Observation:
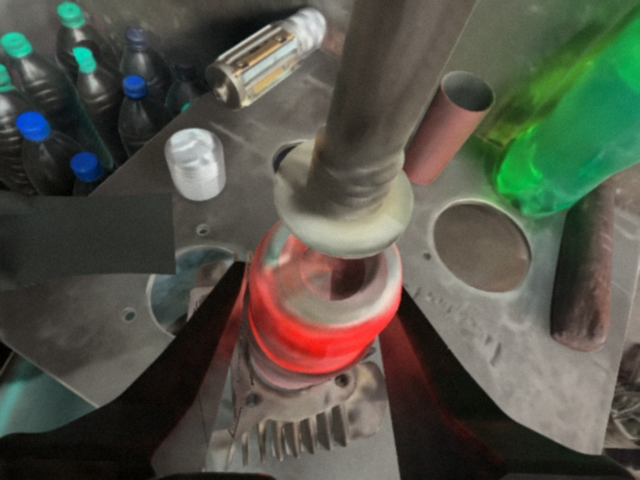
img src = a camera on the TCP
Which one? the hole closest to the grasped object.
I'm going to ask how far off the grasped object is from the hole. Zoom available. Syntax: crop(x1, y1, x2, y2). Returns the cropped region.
crop(130, 150, 460, 480)
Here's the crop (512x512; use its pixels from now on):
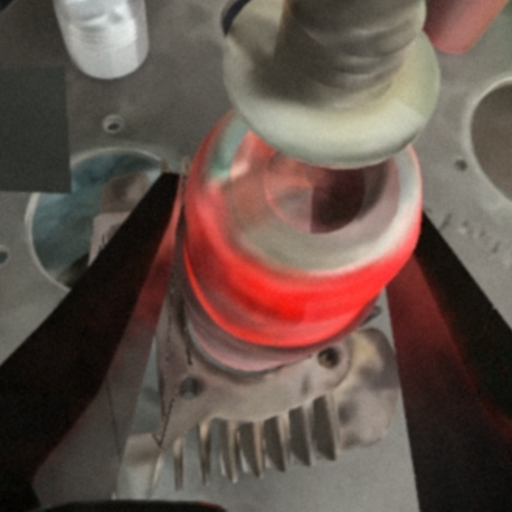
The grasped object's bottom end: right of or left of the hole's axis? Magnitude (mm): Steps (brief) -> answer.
Leading end at (253, 302), hole at (251, 306)
Gap along the axis ≈ 7.2 mm
Pushed straight in, it lands at (251, 306)
Its miss has a component of 0.6 px right
Scale that way ≈ 2.69 px/mm
Offset = 0.6 / 2.69 = 0.2 mm
Final answer: right, 0.2 mm
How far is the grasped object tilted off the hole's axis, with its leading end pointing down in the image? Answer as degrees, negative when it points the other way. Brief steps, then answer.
Leading end at (253, 302)
50 mm back along its center line: (265, 278)
If it were straight, that would be at (270, 267)
The difference has a component of 11.6 px down in the image
At about 3.47 px/mm, that's 11.6 / 3.47 = 3.3 mm
Its top leans asin(3.3 / 50) = 4° that way, so its leading end points up in the image
Final answer: -4
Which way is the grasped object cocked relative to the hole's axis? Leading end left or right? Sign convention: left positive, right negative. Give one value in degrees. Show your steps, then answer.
Leading end at (253, 302)
50 mm back along its center line: (265, 278)
If it were straight, that would be at (270, 267)
The difference has a component of 4.4 px left
At about 3.47 px/mm, that's 4.4 / 3.47 = 1.3 mm
Its top leans asin(1.3 / 50) = 1° that way, so its leading end points right
Final answer: -1
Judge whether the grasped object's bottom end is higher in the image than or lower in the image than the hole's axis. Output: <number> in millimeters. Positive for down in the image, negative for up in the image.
-0.1
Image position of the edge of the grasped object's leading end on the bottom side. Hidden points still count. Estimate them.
(251, 371)
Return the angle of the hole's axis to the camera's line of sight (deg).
12 deg
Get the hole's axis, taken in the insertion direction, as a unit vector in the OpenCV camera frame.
[-0.16, 0.44, 0.88]
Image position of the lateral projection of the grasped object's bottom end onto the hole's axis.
(253, 302)
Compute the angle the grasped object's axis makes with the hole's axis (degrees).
4 deg
